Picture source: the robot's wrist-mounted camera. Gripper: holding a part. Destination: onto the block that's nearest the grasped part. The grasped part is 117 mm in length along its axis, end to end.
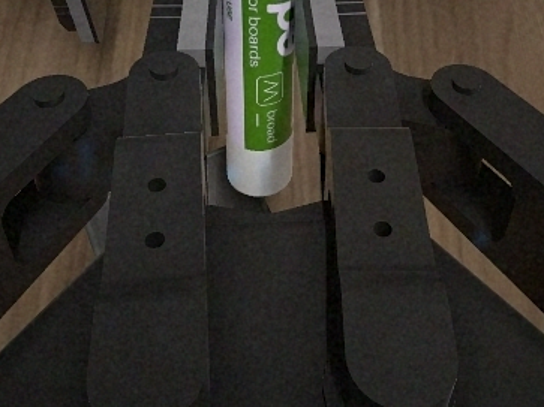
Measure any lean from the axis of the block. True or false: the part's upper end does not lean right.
false
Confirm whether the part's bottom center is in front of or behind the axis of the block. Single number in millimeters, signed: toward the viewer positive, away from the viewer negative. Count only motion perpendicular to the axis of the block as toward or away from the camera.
-5
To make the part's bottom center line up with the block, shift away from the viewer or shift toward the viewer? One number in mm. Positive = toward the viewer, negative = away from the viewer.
5
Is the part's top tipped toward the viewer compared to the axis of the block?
no
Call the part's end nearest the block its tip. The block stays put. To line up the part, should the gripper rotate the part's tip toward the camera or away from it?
Rotate the tip 13.7° away from the camera.
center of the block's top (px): (189,243)
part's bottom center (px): (259,171)
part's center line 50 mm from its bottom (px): (258,31)
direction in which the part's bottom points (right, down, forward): [-0.04, 0.78, 0.63]
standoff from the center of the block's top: 29 mm
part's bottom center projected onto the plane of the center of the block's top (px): (261,214)
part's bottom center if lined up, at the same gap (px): (179,202)
